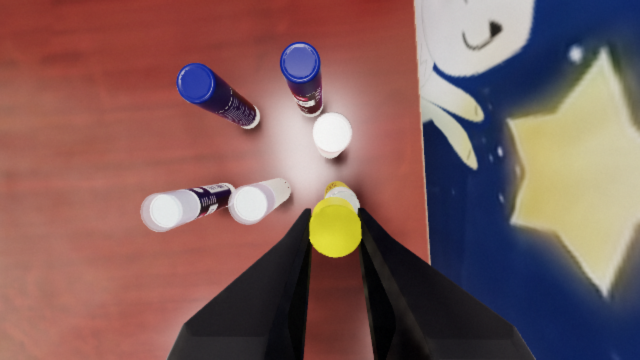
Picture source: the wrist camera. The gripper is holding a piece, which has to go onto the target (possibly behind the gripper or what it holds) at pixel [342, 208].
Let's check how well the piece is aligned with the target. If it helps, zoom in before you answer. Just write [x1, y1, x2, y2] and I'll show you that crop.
[310, 160, 410, 260]
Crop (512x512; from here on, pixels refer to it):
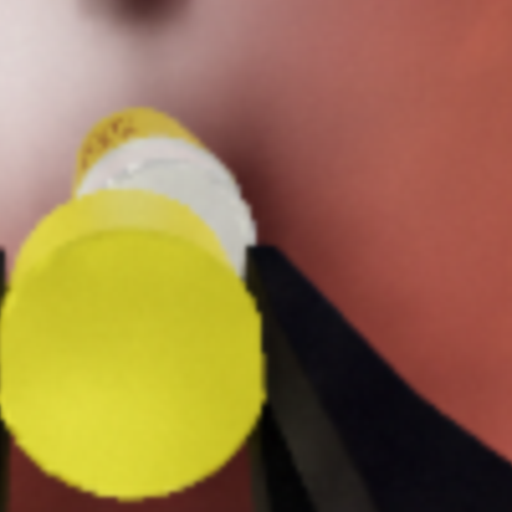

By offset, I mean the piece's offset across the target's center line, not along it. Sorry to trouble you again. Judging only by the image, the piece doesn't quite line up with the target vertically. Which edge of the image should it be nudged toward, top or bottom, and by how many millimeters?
Top, 3 mm

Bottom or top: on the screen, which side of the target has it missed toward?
bottom

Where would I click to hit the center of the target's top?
(167, 247)

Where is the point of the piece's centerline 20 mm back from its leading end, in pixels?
(128, 350)

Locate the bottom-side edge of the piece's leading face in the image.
(122, 408)

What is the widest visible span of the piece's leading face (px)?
226 px

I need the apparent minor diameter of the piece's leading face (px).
220 px

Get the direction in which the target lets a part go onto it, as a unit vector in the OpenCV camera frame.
[0.03, -0.06, 1.00]

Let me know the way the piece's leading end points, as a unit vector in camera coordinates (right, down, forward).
[0.04, -0.08, 1.00]

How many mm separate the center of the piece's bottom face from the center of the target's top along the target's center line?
Can't tell exactly from nearly end-on: probably 13 to 29 mm. A side view would settle it.

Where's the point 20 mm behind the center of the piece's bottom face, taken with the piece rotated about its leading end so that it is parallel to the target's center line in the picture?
(129, 346)

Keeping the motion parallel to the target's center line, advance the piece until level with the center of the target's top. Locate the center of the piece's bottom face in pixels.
(118, 267)

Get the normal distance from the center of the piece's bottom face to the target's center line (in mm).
7 mm
